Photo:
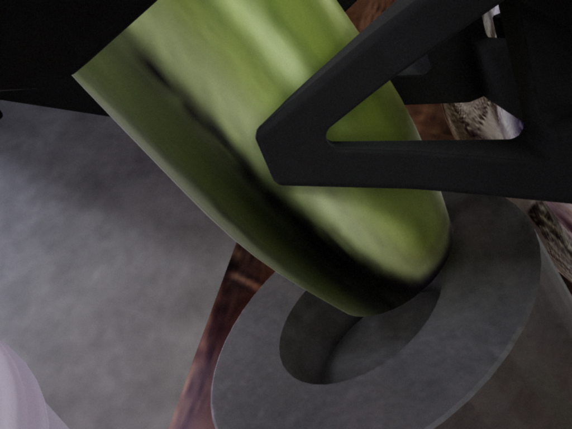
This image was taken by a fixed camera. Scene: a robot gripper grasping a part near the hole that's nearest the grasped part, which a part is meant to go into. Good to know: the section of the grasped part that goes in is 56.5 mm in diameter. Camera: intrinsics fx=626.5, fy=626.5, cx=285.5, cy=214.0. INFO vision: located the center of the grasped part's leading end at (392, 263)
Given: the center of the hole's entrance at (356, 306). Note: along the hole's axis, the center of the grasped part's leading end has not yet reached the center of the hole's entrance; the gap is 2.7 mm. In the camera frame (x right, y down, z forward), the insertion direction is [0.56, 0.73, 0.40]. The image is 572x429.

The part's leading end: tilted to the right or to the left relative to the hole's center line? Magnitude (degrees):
Right, 3.5°
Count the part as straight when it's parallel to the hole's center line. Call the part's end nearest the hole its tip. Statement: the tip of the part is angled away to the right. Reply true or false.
true
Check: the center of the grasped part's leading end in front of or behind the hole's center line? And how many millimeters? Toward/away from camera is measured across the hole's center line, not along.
Behind, 4 mm
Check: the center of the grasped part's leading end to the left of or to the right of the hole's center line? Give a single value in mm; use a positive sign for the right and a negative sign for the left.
17
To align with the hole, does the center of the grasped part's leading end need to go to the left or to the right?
Left
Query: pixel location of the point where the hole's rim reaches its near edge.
(389, 358)
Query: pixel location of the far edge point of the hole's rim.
(331, 267)
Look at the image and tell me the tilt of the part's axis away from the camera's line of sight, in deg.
57.4°
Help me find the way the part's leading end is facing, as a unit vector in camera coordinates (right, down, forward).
[0.61, 0.69, 0.39]
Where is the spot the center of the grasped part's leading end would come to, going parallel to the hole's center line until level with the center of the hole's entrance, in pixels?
(396, 269)
